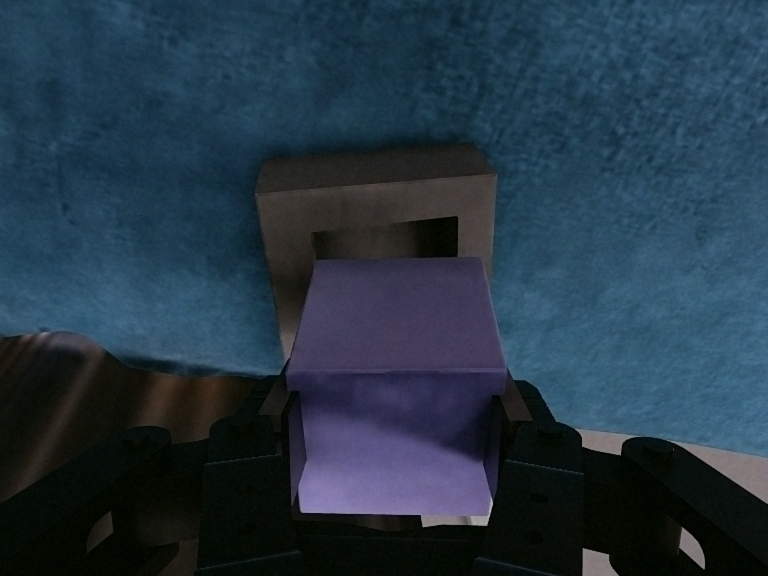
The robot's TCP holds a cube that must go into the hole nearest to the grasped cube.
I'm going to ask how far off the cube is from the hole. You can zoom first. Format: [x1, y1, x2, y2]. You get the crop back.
[210, 90, 680, 560]
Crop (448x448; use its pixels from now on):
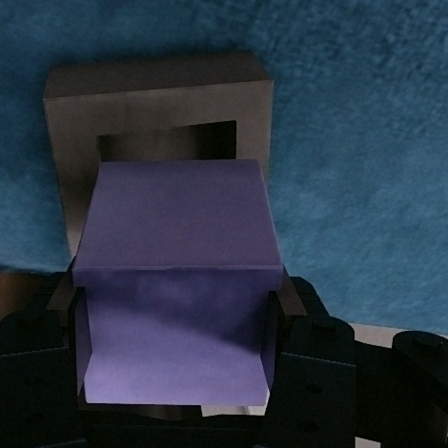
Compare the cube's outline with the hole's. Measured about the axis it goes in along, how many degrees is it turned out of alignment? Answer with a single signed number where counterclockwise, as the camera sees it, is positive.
-2 degrees
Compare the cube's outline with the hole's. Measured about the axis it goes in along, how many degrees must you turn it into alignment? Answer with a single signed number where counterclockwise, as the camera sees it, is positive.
+2 degrees
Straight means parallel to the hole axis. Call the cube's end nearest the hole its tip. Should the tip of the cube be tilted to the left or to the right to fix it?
The tip should be tilted to the left.
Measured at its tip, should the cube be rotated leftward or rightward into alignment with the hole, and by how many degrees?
Leftward, 8°
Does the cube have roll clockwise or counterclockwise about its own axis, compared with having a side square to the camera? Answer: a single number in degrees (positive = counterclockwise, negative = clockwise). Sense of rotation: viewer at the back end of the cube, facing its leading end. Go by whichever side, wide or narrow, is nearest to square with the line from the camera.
2
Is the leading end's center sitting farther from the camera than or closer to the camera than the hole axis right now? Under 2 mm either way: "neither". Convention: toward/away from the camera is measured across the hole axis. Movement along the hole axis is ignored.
closer
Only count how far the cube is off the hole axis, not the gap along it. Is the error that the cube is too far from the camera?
No
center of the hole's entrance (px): [168, 189]
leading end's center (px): [178, 224]
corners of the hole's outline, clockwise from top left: [91, 133], [236, 120], [234, 237], [107, 250]
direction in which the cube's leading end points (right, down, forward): [0.04, -0.53, 0.84]
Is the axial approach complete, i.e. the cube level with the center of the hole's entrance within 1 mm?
no
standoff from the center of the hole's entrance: 0.0330 m
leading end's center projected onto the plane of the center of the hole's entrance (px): [167, 176]
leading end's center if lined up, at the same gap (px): [178, 238]
